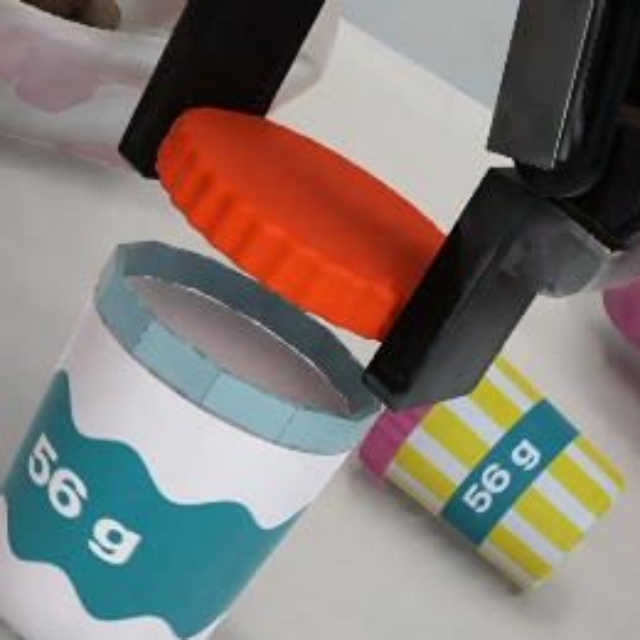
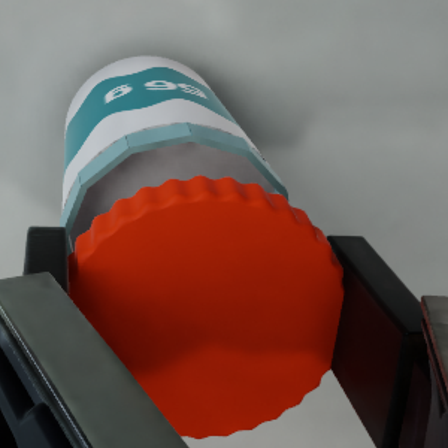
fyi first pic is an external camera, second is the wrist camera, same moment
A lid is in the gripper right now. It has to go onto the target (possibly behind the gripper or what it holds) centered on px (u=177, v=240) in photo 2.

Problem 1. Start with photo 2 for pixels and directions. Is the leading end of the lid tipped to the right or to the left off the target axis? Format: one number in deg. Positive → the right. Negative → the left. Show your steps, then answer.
Leading end at [196, 300]
10 mm back along its center line: [204, 333]
If it were straight, that would be at [207, 335]
The difference has a component of 1.1 px to the left
At about 5.79 px/mm, that's 1.1 / 5.79 = 0.2 mm
Its rear end leans asin(0.2 / 10) = 1° that way, so its leading end points to the right
Answer: 1
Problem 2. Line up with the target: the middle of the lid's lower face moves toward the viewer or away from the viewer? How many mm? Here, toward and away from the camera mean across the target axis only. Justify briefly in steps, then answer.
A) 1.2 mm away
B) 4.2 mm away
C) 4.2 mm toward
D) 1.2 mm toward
Photo 2: leading end at [196, 300], target at [177, 240]
Photo 1: leading end at [308, 244], target at [251, 326]
Let g be the gap along the axis, d the offset away from photo 2's camera, and s the offset to the right in photo 2
s ≈ -0.1 mm
In photo 2 it looks 11.5 mm out along the axis: 0.57 g + 0.82 d = 11.5
In photo 1 it looks 14.7 mm out along the axis: 0.95 g + 0.3 d + 0.05 s = 14.7
Solving: g = 14.2 mm, d = 4.2 mm
Answer: C
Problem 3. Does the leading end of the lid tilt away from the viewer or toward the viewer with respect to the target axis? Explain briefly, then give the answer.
Leading end at [196, 300]
10 mm back along its center line: [204, 333]
If it were straight, that would be at [207, 335]
The difference has a component of 3.2 px toward the viewer
At about 4.55 px/mm, that's 3.2 / 4.55 = 0.7 mm
Its rear end leans asin(0.7 / 10) = 4° that way, so its leading end points away from the viewer
Answer: Away
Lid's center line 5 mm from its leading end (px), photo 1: [325, 217]
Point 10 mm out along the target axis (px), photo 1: [285, 270]
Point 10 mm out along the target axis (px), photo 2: [186, 269]
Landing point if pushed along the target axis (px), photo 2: [182, 257]
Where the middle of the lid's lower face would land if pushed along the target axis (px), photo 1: [260, 322]
